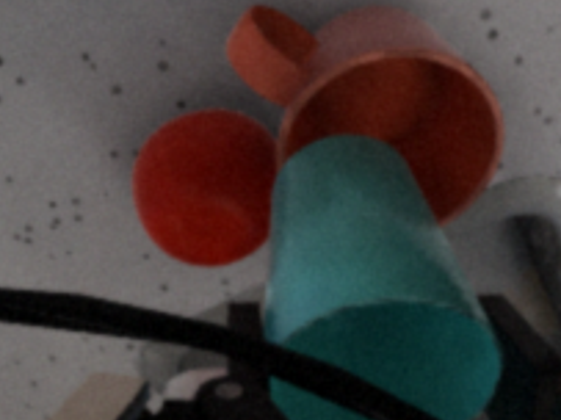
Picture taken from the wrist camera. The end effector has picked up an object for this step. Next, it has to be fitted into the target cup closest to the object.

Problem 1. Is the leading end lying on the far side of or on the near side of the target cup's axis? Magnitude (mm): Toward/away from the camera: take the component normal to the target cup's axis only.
5.7 mm to the far side
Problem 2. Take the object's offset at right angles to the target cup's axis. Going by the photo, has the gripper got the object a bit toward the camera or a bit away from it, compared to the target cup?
A bit away from the camera, 5.7 mm.
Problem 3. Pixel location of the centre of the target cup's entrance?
(389, 157)
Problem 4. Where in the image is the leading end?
(341, 194)
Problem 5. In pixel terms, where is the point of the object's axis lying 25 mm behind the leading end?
(354, 255)
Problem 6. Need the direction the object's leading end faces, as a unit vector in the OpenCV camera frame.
[-0.04, -0.70, 0.71]
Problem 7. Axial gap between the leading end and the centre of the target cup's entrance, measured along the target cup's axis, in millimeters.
3.0 mm
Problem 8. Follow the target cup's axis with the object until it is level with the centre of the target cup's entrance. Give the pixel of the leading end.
(340, 187)
